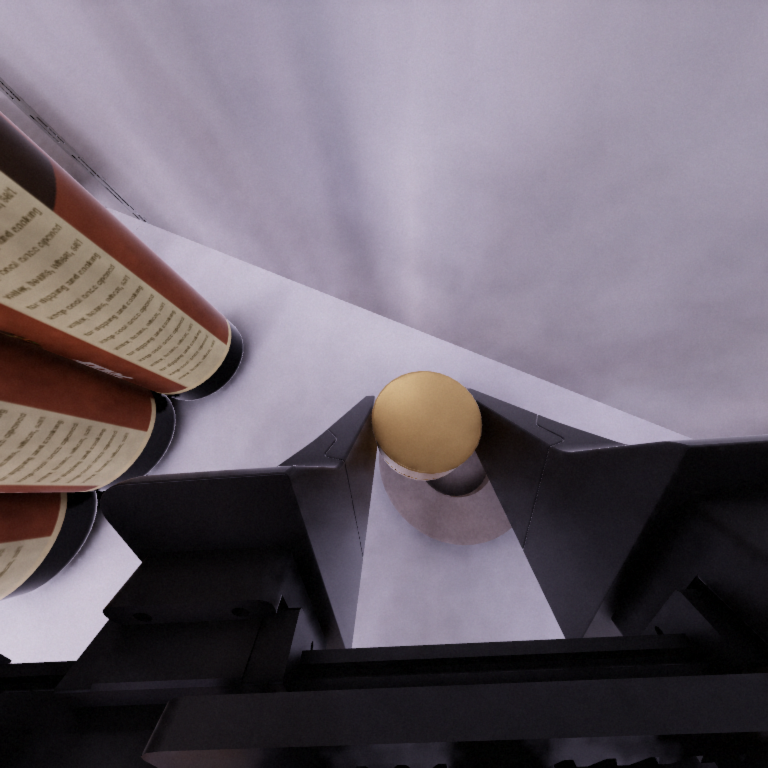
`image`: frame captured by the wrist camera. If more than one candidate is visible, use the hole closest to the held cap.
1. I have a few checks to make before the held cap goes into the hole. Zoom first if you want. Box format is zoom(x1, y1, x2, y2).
zoom(280, 320, 550, 590)
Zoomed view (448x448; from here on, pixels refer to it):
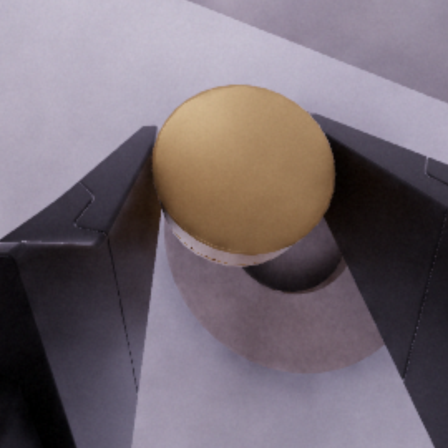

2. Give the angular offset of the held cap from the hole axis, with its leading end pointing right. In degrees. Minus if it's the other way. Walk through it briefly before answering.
Leading end at (233, 189)
20 mm back along its center line: (240, 164)
If it were straight, that would be at (236, 173)
The difference has a component of 4.5 px right
At about 4.76 px/mm, that's 4.5 / 4.76 = 0.9 mm
Its rear end leans asin(0.9 / 20) = 3° that way, so its leading end points left
Final answer: -3

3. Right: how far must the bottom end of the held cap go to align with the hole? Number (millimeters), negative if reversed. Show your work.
Leading end at (233, 189), hole at (288, 226)
Gap along the axis ≈ 30.4 mm
Pushed straight in, it lands at (230, 205)
Its miss has a component of 56.9 px left
Scale that way ≈ 3.16 px/mm
Offset = 56.9 / 3.16 = 18.0 mm
Final answer: 18.0

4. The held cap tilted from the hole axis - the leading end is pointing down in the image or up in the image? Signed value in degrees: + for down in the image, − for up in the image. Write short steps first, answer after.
Leading end at (233, 189)
20 mm back along its center line: (240, 164)
If it were straight, that would be at (236, 173)
The difference has a component of 8.6 px up in the image
At about 4.66 px/mm, that's 8.6 / 4.66 = 1.8 mm
Its rear end leans asin(1.8 / 20) = 5° that way, so its leading end points down in the image
Final answer: 5

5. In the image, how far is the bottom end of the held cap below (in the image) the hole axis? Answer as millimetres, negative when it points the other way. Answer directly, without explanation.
-6.8

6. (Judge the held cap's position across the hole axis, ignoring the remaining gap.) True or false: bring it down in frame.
True

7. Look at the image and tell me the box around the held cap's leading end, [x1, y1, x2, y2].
[159, 123, 308, 266]

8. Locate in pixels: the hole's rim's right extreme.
(354, 225)

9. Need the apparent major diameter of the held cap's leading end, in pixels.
152 px

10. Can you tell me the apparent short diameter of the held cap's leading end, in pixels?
141 px

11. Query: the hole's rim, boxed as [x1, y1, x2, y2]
[225, 166, 354, 293]
